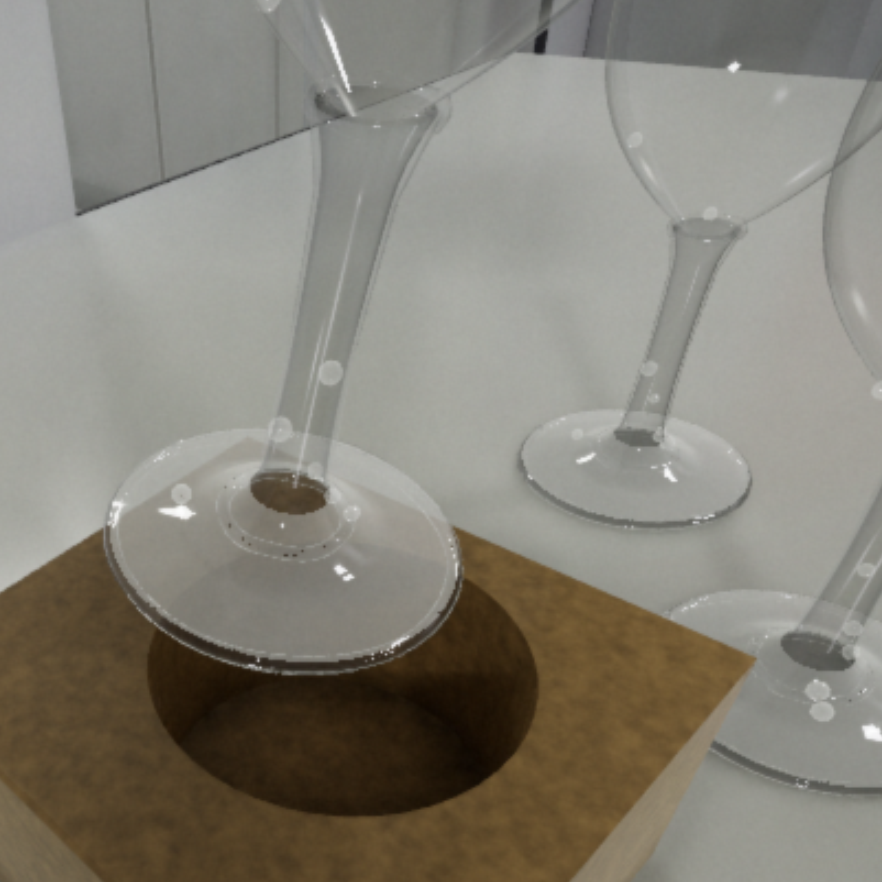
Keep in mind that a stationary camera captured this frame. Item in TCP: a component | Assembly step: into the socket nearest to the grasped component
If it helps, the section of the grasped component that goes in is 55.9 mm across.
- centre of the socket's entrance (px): (332,657)
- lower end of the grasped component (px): (277,543)
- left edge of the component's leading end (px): (105,520)
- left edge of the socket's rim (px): (148,650)
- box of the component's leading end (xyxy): [103, 437, 458, 680]
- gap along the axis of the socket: 11 mm
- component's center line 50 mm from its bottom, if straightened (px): (279,219)
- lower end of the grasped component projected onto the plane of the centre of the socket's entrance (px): (277,592)

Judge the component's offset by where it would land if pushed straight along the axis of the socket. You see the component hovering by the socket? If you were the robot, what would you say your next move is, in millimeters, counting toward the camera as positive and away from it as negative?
+15 mm

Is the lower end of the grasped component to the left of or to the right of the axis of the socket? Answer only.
left

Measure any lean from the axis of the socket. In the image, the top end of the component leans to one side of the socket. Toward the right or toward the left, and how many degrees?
Toward the right, 9°

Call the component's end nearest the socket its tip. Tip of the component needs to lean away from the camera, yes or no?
No
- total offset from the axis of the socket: 17 mm
